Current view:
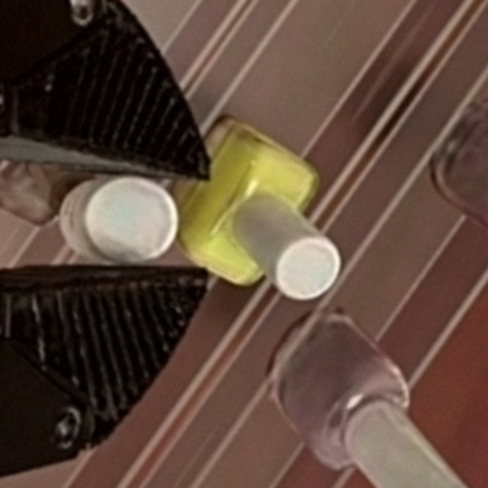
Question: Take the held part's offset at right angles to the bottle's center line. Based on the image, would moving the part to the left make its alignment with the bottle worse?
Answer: No
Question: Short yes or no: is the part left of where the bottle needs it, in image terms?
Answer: No
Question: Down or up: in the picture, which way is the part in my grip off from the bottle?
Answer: up
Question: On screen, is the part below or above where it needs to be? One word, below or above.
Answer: above
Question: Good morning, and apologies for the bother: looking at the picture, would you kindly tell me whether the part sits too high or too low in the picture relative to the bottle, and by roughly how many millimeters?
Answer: Too high, by 3.3 mm
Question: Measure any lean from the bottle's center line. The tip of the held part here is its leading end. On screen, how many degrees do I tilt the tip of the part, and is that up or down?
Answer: 20°, up
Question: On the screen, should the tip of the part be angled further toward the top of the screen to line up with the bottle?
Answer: Yes
